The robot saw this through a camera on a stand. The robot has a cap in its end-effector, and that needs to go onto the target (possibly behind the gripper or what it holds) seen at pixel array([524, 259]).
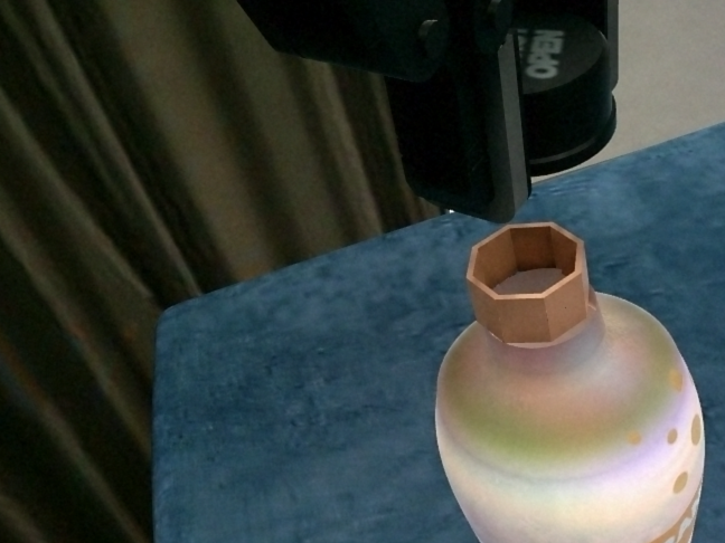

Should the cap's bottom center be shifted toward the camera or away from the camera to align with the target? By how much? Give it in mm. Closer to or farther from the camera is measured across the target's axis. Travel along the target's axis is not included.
away, 1.9 mm

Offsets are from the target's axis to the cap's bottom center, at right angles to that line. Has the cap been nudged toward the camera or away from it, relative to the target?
Toward it

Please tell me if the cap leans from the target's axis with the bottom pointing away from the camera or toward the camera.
away

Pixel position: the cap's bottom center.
(531, 125)

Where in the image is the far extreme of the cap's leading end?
(523, 80)

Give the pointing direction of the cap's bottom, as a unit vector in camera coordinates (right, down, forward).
[0.16, 0.69, 0.71]

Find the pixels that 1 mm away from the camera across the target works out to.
2.9

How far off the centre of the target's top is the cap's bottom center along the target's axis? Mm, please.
35.1 mm

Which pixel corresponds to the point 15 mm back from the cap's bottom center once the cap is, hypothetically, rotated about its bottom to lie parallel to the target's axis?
(520, 57)

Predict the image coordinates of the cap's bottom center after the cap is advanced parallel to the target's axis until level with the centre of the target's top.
(552, 259)
